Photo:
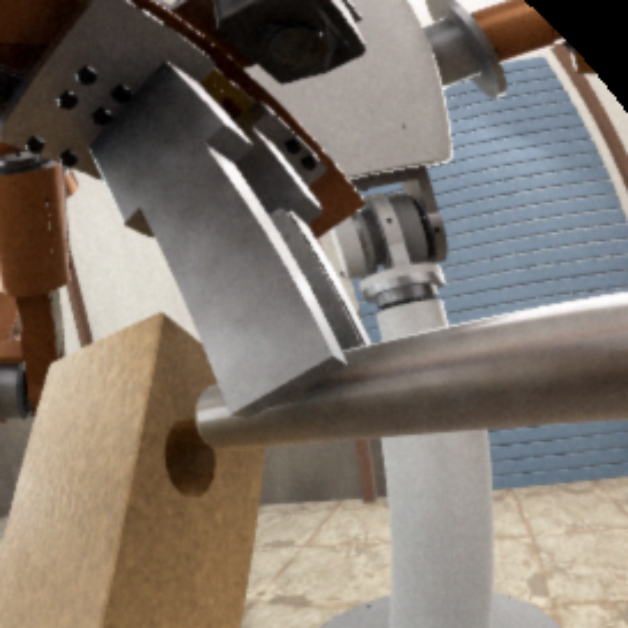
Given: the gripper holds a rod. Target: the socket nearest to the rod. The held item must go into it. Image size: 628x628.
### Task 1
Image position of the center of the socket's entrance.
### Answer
(191, 458)
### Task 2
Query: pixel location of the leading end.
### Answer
(210, 420)
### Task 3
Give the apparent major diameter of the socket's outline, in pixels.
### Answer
80
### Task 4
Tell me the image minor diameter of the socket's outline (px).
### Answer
50
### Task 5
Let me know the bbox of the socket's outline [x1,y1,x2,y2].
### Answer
[164, 418, 215, 498]
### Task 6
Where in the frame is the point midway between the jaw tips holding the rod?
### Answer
(320, 395)
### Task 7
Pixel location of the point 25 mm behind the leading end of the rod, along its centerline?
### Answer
(349, 395)
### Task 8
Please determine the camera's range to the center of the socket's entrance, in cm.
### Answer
8.3 cm
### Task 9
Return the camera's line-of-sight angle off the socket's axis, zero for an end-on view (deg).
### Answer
51
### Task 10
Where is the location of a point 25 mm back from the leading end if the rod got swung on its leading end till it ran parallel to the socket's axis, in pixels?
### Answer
(350, 395)
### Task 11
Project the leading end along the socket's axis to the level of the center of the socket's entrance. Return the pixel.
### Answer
(174, 427)
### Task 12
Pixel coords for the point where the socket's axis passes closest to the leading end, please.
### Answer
(227, 453)
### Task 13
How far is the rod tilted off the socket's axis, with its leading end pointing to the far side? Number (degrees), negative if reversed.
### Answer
1
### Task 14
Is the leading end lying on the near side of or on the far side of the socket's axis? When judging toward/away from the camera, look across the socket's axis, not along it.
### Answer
near side
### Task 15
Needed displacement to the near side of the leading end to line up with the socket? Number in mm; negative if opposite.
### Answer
-3.6
